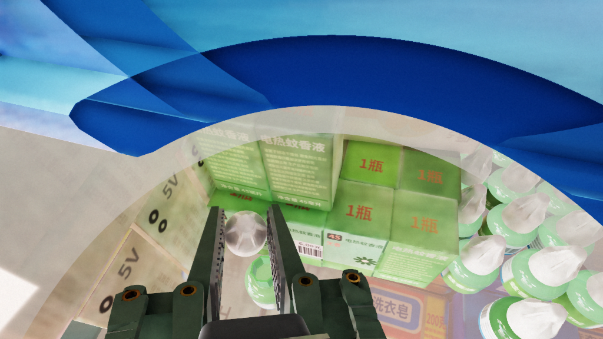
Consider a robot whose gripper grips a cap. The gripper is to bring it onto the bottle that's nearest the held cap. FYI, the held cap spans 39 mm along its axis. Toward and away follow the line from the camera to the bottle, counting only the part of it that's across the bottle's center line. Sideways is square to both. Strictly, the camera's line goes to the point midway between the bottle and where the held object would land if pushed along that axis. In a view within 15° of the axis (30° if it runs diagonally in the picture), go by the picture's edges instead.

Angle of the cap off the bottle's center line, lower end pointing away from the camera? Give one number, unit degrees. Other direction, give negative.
+16

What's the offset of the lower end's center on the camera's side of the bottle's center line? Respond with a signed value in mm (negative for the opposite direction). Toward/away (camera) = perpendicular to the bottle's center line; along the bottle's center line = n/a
-8.1

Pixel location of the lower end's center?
(245, 235)

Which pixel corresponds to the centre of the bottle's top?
(263, 268)

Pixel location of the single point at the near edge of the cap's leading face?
(254, 254)

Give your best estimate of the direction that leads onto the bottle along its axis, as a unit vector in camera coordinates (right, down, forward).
[0.05, 0.56, 0.82]

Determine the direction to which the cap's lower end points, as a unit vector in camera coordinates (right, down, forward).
[-0.16, 0.37, 0.92]

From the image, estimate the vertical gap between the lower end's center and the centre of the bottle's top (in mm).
50.1 mm

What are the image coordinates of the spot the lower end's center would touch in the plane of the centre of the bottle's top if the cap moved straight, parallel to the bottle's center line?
(258, 260)
